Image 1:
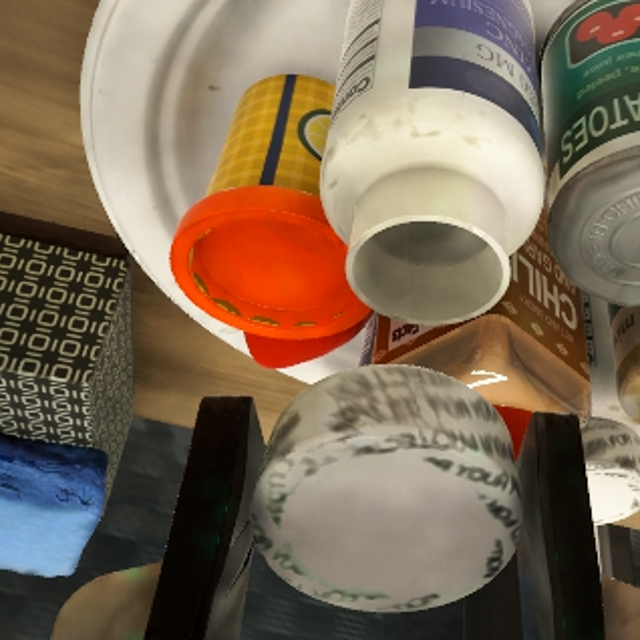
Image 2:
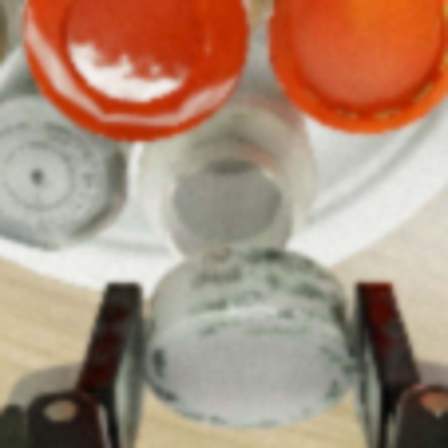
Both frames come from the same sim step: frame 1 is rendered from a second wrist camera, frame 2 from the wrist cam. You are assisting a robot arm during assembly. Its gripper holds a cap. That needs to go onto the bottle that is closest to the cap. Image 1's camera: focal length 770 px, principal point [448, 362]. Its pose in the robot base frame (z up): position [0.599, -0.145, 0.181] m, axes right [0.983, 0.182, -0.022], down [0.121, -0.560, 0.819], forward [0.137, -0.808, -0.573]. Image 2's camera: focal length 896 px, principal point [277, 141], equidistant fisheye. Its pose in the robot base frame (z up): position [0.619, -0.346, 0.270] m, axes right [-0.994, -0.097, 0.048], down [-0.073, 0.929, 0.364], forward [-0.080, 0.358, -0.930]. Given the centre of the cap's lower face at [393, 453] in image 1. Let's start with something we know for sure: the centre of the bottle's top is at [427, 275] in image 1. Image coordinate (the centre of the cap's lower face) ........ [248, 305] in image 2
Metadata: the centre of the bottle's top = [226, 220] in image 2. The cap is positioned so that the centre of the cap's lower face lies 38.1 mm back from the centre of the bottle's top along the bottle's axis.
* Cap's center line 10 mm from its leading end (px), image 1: [390, 498]
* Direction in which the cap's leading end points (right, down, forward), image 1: [-0.02, -0.59, 0.81]
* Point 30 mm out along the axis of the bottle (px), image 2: [226, 285]
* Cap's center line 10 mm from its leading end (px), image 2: [249, 346]
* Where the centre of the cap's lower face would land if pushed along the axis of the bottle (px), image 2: [245, 219]
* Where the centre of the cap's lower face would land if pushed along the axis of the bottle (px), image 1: [405, 274]

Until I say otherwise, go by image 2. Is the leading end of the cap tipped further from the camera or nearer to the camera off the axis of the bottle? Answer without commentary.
Nearer

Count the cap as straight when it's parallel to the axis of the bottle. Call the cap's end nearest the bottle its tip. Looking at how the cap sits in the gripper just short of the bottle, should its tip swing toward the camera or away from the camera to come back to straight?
Its tip should swing 19° away from the camera.

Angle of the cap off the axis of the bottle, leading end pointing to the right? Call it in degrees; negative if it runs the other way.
0
